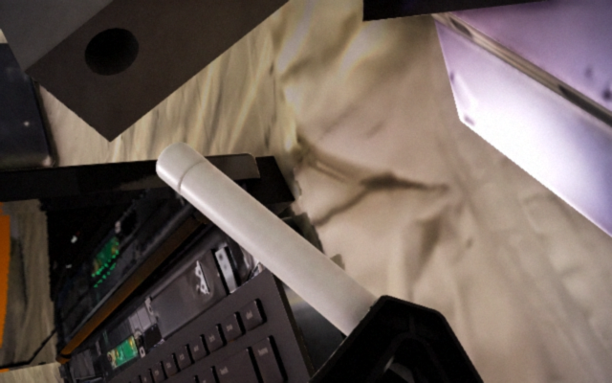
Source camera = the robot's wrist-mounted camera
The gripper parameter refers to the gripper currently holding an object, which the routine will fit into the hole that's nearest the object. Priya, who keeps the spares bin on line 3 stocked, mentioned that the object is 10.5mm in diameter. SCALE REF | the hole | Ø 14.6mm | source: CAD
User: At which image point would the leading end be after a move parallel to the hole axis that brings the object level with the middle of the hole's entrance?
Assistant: (116, 73)
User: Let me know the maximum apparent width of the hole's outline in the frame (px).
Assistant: 56
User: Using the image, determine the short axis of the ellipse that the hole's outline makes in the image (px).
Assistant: 45
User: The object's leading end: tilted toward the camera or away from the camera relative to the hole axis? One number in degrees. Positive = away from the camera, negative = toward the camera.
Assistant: -7
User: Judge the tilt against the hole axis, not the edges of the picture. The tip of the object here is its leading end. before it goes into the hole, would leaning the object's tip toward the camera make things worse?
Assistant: yes
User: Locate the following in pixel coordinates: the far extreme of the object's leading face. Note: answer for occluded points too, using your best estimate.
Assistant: (175, 167)
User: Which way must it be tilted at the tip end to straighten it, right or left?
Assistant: right
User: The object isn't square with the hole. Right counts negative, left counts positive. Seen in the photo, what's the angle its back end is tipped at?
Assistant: -15°
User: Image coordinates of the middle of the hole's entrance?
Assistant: (112, 52)
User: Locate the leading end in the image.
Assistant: (169, 157)
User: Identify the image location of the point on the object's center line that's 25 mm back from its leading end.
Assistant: (240, 215)
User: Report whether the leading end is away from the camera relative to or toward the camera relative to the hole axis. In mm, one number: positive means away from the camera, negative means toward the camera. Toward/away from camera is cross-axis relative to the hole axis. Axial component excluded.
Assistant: 6.7
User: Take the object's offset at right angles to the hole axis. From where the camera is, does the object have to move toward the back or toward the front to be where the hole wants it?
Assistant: front
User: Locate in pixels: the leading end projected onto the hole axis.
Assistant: (166, 136)
